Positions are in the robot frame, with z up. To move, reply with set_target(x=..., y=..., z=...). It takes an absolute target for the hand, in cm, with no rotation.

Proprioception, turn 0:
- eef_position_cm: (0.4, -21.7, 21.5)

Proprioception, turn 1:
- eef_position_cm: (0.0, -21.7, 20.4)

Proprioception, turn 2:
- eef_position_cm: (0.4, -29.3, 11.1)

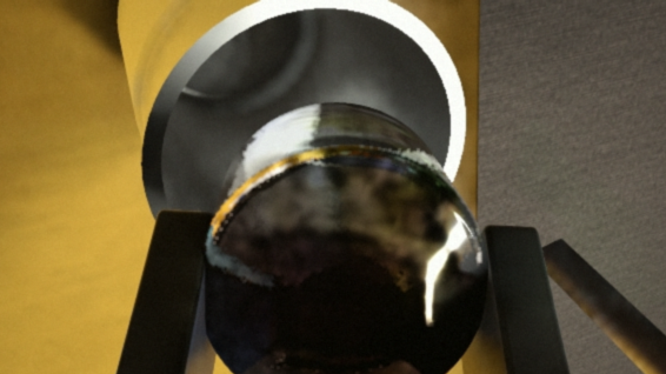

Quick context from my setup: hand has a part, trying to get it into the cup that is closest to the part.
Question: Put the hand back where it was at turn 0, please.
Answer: set_target(x=0.4, y=-21.7, z=21.5)

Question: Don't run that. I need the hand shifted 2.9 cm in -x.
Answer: set_target(x=-2.5, y=-29.3, z=11.1)
